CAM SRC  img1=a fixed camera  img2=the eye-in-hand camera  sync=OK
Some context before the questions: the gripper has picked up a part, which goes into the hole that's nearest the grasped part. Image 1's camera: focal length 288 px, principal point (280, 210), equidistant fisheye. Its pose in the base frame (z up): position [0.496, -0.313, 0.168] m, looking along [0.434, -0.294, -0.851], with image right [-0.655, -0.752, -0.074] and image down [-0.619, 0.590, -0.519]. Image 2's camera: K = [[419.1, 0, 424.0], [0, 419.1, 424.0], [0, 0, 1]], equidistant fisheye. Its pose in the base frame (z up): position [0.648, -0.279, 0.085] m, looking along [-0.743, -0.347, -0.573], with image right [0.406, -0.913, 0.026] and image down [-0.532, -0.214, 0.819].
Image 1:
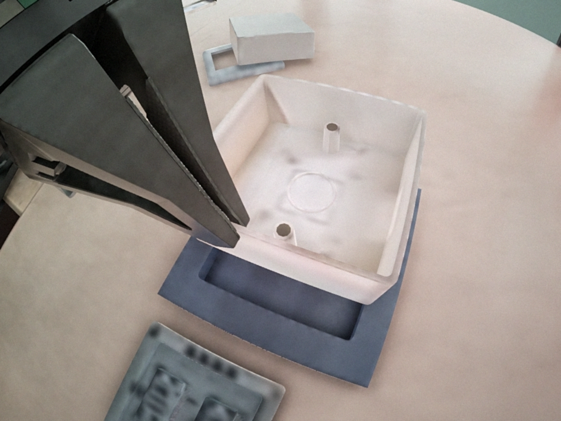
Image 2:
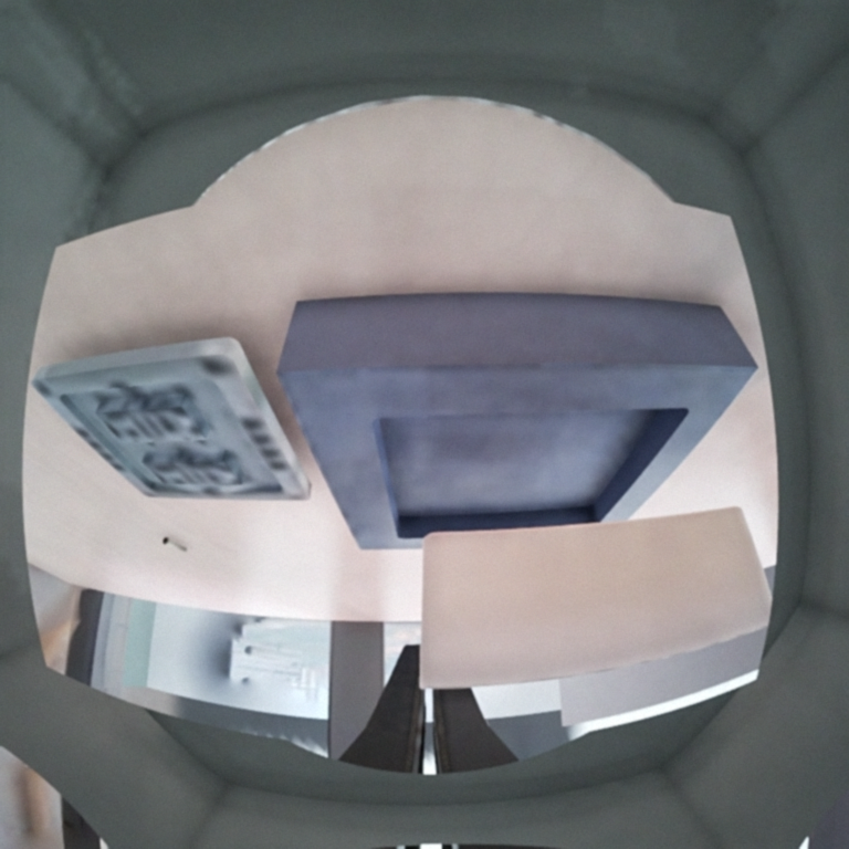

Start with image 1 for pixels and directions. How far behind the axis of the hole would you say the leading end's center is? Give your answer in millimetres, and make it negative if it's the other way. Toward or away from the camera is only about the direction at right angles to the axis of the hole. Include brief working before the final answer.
Image 1: leading end at (311, 193), hole at (302, 237)
Image 2: leading end at (560, 572), hole at (519, 490)
Let g be the gap along the axis, d the offset away from image 1's camera, and s the offset to the right in image 1
s ≈ 4.6 mm
In image 1 it looks 20.6 mm out along the axis: 0.44 g + 0.9 d - 0.03 s = 20.6
In image 2 it looks 27.9 mm out along the axis: 0.91 g - 0.05 d + 0.42 s = 27.9
Solving: g = 29.0 mm, d = 8.9 mm
Answer: 8.9

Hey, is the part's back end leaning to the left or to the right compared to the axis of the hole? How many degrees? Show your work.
Leading end at (311, 193)
30 mm back along its center line: (311, 150)
If it were straight, that would be at (312, 150)
The difference has a component of 1.2 px to the left
At about 2.54 px/mm, that's 1.2 / 2.54 = 0.5 mm
Its back end leans asin(0.5 / 30) = 1° that way, so its leading end points to the right
Answer: Left, 1 degree

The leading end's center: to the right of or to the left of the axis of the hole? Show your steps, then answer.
Leading end at (311, 193), hole at (302, 237)
Gap along the axis ≈ 29.1 mm
Pushed straight in, it lands at (310, 223)
Its miss has a component of 8.3 px to the right
Scale that way ≈ 1.8 px/mm
Offset = 8.3 / 1.8 = 4.6 mm
Answer: Right
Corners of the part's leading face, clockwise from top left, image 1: (269, 119), (409, 156), (371, 307), (193, 238)
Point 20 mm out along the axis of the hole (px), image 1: (301, 219)
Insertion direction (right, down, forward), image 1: [0.07, 0.52, 0.85]
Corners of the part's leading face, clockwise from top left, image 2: (422, 531), (744, 502), (626, 588), (427, 606)
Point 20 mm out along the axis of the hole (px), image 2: (527, 546)
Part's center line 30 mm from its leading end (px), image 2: (571, 666)
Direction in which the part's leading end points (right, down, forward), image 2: [-0.01, -0.81, 0.58]
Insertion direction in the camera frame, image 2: [-0.03, -0.82, 0.57]
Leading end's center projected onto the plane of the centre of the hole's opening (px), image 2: (547, 489)

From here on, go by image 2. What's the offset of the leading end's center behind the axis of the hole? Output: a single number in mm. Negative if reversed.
3.8

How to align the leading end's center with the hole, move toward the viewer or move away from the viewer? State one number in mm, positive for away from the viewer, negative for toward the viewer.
-3.8
